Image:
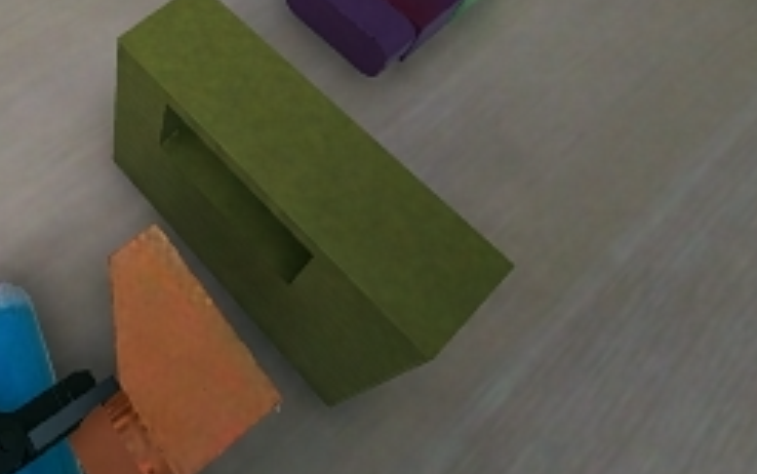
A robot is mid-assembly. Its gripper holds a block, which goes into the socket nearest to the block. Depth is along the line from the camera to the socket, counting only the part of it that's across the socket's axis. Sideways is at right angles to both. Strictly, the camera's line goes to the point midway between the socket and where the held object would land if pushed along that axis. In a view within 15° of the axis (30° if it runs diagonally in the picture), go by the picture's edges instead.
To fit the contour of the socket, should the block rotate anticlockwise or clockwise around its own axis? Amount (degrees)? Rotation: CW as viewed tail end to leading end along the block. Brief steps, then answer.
Across its leading end, its midline runs from (154, 229) to (275, 396)
Matched to the socket, that would run from (154, 231) to (276, 396)
So it's rolled about 6° clockwise
=> anticlockwise, 6°
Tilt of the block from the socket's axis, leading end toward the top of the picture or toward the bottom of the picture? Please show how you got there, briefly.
Leading end at (211, 308)
30 mm back along its center line: (137, 368)
If it were straight, that would be at (141, 373)
The difference has a component of 6.3 px toward the top of the picture
At about 3.52 px/mm, that's 6.3 / 3.52 = 1.8 mm
Its tail end leans asin(1.8 / 30) = 3° that way, so its leading end points toward the bottom of the picture
=> down
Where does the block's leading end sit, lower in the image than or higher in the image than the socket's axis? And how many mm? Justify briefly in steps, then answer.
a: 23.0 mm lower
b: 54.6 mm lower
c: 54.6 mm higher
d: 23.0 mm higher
Leading end at (211, 308), socket at (227, 194)
Gap along the axis ≈ 26.6 mm
Pushed straight in, it lands at (268, 255)
Its miss has a component of 73.4 px toward the bottom of the picture
Scale that way ≈ 3.19 px/mm
Offset = 73.4 / 3.19 = 23.0 mm
=> a
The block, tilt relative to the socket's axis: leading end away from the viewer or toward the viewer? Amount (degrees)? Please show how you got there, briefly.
If it were straight, the block would be seen about 76° from end-on
It's seen about 83° from end-on
Its tail end leans 83 - 76 = 7° away from the viewer, so its leading end points toward the viewer
=> toward, 7°
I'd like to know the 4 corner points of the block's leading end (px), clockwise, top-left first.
(155, 221), (284, 399), (266, 395), (152, 236)
